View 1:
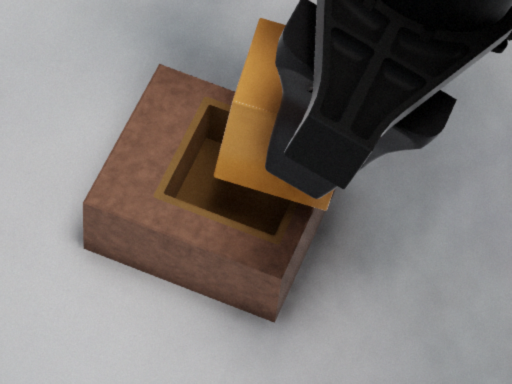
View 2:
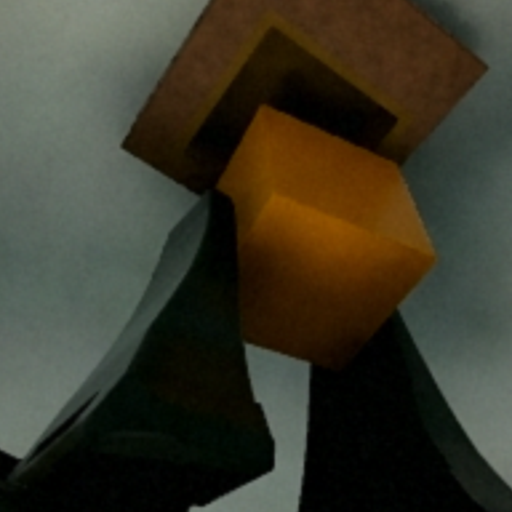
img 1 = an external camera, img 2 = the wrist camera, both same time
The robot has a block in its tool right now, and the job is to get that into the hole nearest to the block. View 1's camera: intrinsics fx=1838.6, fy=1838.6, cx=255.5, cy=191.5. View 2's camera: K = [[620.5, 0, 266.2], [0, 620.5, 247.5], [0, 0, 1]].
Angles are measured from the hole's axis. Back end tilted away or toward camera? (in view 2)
away
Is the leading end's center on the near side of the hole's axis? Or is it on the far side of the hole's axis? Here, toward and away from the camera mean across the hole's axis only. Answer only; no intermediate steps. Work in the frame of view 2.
far side
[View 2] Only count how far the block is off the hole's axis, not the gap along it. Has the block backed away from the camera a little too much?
Yes
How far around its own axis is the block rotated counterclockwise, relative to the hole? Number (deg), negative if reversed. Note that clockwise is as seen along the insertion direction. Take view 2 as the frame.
+8.2
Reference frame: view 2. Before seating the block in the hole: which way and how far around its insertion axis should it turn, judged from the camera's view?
clockwise 8.2°
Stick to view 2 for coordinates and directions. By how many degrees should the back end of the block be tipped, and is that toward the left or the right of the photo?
3.0°, toward the left.
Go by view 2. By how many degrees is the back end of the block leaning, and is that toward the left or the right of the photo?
3.0°, toward the right.
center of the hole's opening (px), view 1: (240, 168)
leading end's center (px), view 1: (281, 151)
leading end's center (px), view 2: (293, 193)
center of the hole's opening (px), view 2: (289, 136)
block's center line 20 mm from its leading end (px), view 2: (301, 239)
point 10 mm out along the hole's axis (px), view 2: (290, 151)
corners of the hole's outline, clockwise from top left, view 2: (271, 23), (400, 119), (303, 231), (181, 153)
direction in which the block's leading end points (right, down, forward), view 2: [-0.06, -0.62, 0.78]
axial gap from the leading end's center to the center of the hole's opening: 4.2 mm
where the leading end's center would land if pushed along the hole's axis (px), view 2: (293, 187)
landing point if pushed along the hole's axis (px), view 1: (280, 158)
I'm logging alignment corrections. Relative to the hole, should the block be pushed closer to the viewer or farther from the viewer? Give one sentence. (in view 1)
It should be pushed closer to the viewer.
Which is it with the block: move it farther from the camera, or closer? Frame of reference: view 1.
Move it closer to the camera, 6.3 mm.
